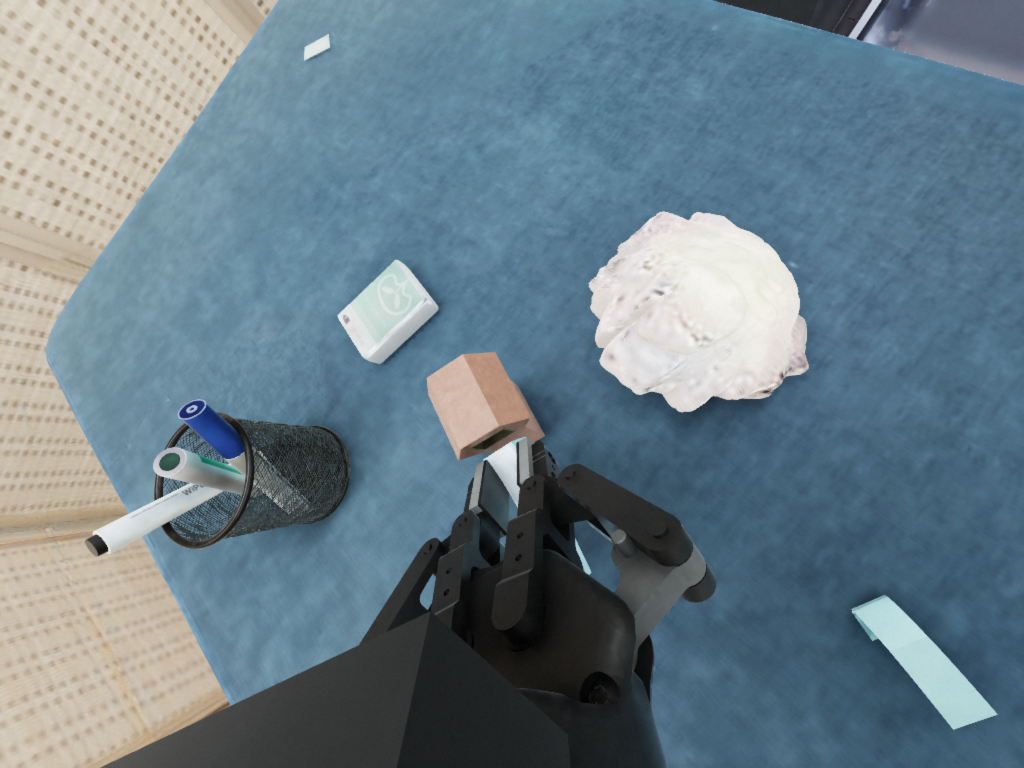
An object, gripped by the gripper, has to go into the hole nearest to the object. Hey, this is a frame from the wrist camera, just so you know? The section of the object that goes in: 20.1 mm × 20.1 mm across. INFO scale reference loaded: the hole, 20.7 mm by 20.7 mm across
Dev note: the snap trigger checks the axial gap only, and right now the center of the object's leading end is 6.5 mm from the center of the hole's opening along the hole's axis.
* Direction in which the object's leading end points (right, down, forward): [-0.44, -0.85, 0.29]
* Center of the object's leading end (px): (505, 446)
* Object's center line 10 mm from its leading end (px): (513, 462)
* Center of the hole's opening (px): (493, 439)
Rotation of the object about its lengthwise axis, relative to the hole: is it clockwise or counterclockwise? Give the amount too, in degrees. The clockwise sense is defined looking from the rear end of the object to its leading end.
13 degrees counterclockwise
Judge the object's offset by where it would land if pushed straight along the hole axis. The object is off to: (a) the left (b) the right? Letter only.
b
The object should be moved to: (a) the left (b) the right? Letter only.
a
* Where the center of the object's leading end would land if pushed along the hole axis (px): (500, 435)
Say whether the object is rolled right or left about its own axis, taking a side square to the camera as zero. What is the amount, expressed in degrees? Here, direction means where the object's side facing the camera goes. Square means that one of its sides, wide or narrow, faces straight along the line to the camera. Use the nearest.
30 degrees left
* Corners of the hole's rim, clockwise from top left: (471, 448), (503, 429), (515, 431), (485, 449)
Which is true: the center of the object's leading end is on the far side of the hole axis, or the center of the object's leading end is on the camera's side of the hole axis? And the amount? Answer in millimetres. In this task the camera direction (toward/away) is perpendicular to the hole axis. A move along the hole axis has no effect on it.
Unclear from this view: somewhere between 4 mm to the camera's side and 8 mm to the far side. A closer look or another angle would help.
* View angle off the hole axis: 78 degrees
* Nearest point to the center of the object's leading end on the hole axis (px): (499, 450)
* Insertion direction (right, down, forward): [-0.45, -0.84, 0.31]
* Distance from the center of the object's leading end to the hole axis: 4 mm
